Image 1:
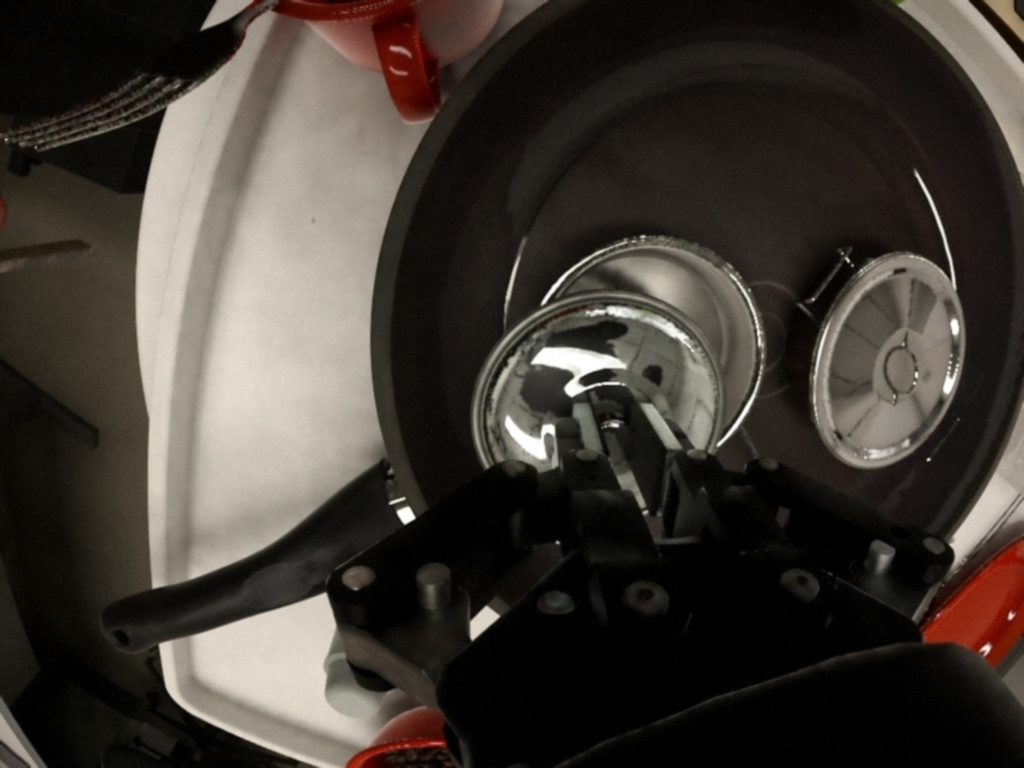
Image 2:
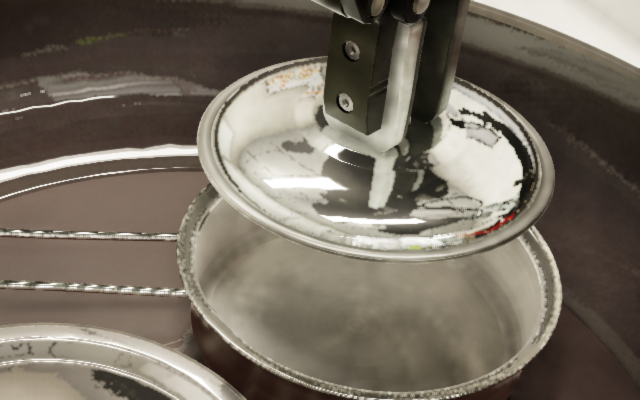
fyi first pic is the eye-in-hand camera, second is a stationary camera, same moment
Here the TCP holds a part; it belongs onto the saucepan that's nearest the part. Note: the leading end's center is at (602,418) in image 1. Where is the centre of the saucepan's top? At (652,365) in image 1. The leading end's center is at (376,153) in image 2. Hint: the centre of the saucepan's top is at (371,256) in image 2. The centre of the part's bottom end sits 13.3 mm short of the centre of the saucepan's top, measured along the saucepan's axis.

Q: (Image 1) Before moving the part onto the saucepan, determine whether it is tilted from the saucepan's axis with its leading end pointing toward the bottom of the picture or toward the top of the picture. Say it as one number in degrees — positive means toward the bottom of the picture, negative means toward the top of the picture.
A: -2.1
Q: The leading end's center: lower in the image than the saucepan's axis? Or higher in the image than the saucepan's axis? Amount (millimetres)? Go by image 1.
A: 16 mm lower
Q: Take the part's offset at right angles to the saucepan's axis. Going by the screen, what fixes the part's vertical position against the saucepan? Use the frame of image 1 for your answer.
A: Bring it higher
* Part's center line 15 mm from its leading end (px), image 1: (609,436)
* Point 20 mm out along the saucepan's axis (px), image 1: (667,382)
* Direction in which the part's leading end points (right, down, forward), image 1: [0.00, -0.35, 0.94]
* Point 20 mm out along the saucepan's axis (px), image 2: (383,194)
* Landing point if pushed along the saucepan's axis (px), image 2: (368,193)
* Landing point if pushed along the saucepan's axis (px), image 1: (596,405)
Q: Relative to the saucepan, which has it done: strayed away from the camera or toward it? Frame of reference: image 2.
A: away
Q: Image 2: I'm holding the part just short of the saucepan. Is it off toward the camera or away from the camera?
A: It's off away from the camera.
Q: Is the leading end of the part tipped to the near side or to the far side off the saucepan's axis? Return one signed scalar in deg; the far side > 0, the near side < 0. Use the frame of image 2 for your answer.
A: -1.1
